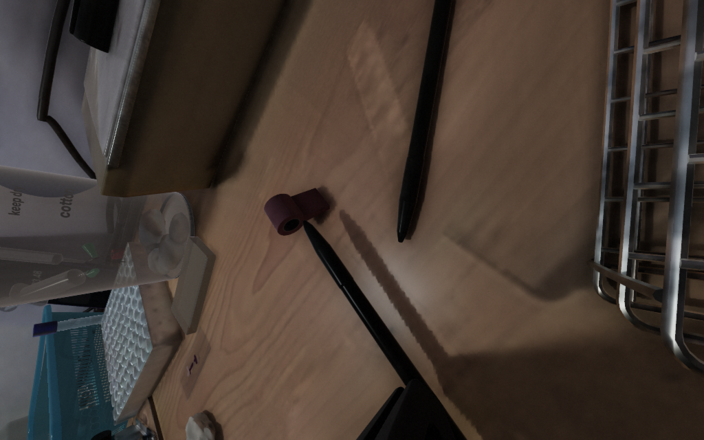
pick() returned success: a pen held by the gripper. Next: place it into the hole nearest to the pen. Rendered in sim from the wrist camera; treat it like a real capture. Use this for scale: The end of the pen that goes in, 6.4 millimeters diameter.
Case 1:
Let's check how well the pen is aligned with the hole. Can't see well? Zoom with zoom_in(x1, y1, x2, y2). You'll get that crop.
zoom_in(260, 150, 360, 250)
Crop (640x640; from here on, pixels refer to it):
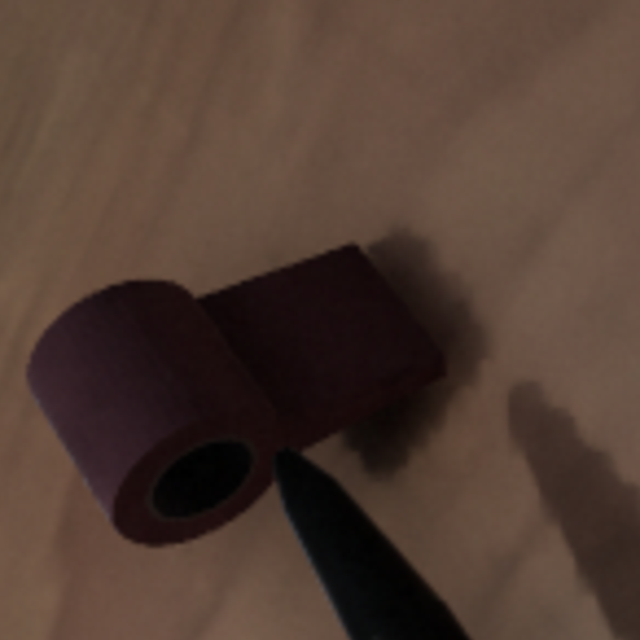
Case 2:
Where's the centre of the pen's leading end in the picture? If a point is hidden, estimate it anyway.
[280, 452]
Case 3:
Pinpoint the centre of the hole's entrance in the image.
[203, 479]
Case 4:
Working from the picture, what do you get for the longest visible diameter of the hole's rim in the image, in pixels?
111 px
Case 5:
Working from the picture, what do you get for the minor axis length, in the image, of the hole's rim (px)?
60 px
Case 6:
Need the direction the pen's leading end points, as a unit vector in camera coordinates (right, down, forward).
[-0.58, -0.73, 0.37]
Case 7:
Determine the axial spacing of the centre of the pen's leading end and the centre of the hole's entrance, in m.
0.005 m
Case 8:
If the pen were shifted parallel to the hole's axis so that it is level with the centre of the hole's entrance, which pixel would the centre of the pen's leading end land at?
[253, 414]
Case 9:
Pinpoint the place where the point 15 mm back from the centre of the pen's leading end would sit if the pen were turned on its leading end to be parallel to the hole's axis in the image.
[370, 581]
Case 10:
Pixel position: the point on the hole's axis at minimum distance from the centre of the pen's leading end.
[228, 518]
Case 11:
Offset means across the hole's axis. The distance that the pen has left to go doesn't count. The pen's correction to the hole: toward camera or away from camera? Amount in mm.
Away from camera, 4 mm.
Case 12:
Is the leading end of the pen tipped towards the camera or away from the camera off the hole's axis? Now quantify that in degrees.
Towards, 4.6°
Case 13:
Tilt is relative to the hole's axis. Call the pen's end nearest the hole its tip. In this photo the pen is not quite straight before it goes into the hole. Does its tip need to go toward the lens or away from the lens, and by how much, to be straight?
Away from the lens, 4.6°
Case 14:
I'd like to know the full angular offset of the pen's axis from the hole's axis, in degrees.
4.6°
